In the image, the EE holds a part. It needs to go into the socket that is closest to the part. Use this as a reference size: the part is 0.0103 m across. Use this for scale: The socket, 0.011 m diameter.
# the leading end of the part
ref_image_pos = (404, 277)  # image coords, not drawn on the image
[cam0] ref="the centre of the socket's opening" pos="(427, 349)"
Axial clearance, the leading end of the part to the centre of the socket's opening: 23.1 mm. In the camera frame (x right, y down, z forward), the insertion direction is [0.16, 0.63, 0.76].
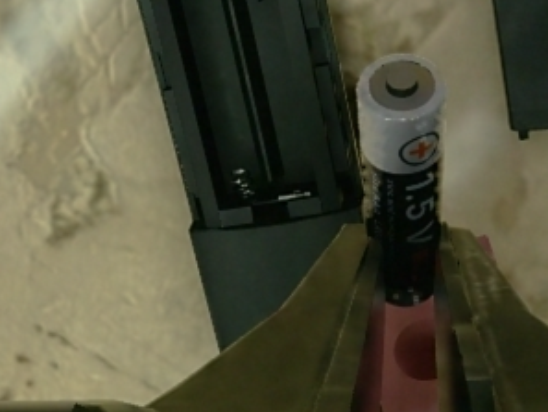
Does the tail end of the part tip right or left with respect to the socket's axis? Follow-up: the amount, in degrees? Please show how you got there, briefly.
Leading end at (404, 277)
30 mm back along its center line: (402, 153)
If it were straight, that would be at (367, 152)
The difference has a component of 33.7 px right
At about 8.08 px/mm, that's 33.7 / 8.08 = 4.2 mm
Its tail end leans asin(4.2 / 30) = 8° that way, so its leading end points left
Final answer: right, 8°

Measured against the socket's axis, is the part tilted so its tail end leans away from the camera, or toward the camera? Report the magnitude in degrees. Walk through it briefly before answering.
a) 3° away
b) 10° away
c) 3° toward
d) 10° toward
Leading end at (404, 277)
30 mm back along its center line: (402, 153)
If it were straight, that would be at (367, 152)
The difference has a component of 9.5 px toward the camera
At about 6.3 px/mm, that's 9.5 / 6.3 = 1.5 mm
Its tail end leans asin(1.5 / 30) = 3° that way, so its leading end points away from the camera
Final answer: c

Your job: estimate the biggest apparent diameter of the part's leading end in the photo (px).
70 px

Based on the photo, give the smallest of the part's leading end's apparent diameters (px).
61 px

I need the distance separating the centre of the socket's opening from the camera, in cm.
17.2 cm

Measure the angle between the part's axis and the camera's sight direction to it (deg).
30°

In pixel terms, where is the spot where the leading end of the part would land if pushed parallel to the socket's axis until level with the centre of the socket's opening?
(426, 350)

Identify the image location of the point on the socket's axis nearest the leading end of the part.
(405, 275)

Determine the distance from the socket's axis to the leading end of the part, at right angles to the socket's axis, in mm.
0.3 mm
